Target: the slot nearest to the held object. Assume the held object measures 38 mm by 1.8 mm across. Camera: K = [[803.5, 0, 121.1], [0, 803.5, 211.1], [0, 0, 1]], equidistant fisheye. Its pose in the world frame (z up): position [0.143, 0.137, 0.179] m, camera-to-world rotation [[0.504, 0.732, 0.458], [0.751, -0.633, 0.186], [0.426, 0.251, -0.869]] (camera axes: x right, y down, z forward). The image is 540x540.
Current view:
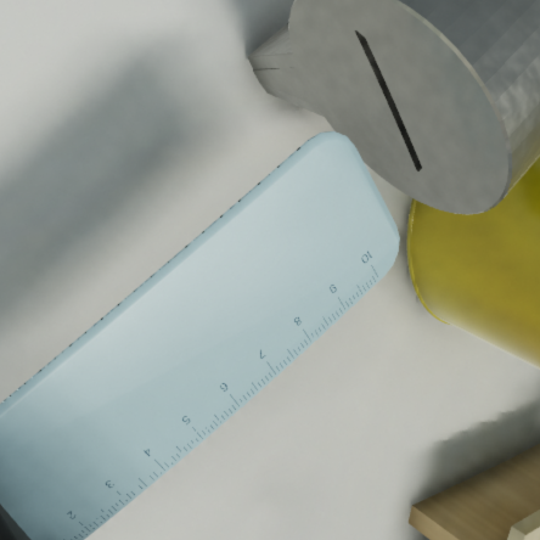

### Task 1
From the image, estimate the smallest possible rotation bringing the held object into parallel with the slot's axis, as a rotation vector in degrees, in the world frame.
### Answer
[-4, 0, -1]

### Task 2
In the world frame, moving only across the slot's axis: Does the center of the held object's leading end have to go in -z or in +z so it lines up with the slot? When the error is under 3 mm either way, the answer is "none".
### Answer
-z

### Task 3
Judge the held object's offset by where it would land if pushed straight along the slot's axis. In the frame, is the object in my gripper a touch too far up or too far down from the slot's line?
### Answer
down

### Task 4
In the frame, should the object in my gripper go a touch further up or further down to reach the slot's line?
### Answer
up

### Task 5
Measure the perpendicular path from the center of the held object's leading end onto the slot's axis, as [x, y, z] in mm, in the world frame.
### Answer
[-6.2, -0.1, -9.0]

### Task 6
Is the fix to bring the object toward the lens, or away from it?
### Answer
Away from the lens, 3 mm.

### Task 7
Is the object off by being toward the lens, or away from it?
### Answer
Toward the lens, 3 mm.

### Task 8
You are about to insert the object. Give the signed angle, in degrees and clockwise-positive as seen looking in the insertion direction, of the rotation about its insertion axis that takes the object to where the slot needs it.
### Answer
+2°

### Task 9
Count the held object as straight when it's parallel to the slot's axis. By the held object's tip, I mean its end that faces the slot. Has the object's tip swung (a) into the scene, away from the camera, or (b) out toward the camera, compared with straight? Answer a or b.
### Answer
b

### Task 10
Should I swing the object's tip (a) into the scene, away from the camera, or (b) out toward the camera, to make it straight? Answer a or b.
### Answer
a

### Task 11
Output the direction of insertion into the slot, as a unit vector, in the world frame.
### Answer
[-0.01, 1.00, 0.00]

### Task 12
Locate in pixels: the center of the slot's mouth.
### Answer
(392, 105)

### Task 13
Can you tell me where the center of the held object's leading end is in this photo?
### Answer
(377, 187)

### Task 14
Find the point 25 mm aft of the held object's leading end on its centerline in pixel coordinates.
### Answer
(290, 267)

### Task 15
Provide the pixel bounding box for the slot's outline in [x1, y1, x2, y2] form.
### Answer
[357, 31, 420, 171]

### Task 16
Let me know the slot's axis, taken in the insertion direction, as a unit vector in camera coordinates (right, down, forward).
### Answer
[0.75, -0.64, 0.18]

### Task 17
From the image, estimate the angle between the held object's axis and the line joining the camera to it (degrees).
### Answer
69

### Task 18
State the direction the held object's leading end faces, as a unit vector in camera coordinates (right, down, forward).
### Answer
[0.76, -0.64, 0.11]

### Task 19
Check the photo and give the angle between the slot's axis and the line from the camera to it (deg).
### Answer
60

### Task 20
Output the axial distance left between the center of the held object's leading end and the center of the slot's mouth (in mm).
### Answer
18

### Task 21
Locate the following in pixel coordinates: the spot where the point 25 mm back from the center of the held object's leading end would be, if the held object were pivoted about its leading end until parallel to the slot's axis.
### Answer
(294, 268)

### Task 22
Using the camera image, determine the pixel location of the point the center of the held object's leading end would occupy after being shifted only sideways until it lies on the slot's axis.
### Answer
(338, 155)

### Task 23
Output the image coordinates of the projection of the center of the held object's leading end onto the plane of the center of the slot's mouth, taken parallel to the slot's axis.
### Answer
(430, 134)
